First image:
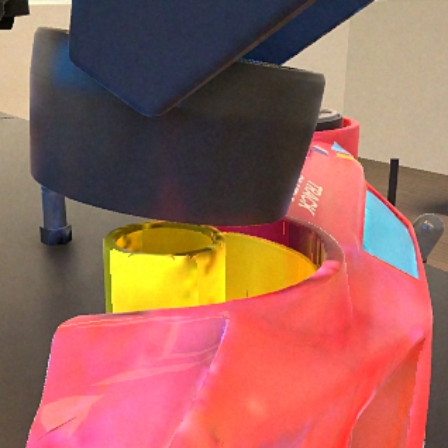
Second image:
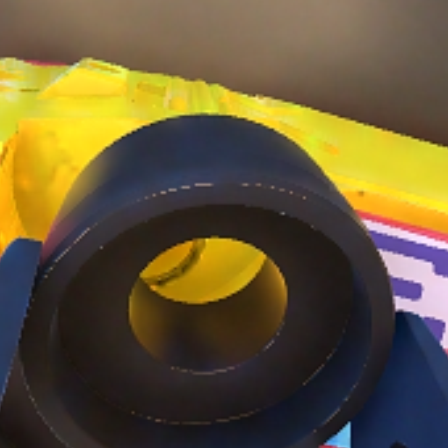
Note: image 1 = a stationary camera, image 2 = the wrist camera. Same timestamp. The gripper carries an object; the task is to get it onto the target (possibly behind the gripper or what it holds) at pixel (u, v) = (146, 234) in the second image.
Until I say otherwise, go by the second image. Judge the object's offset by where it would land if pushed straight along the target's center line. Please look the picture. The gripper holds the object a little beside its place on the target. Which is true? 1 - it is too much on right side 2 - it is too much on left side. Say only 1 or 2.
1

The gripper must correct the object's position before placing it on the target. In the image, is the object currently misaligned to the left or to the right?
To the right

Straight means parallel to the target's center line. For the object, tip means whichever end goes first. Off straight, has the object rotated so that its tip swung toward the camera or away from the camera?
Toward the camera

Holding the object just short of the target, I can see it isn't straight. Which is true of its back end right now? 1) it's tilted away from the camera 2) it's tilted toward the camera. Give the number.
1

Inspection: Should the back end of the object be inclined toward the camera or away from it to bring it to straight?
The back end should be inclined 10° toward the camera.

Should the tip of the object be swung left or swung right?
It should be swung right.

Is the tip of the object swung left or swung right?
It's swung left.
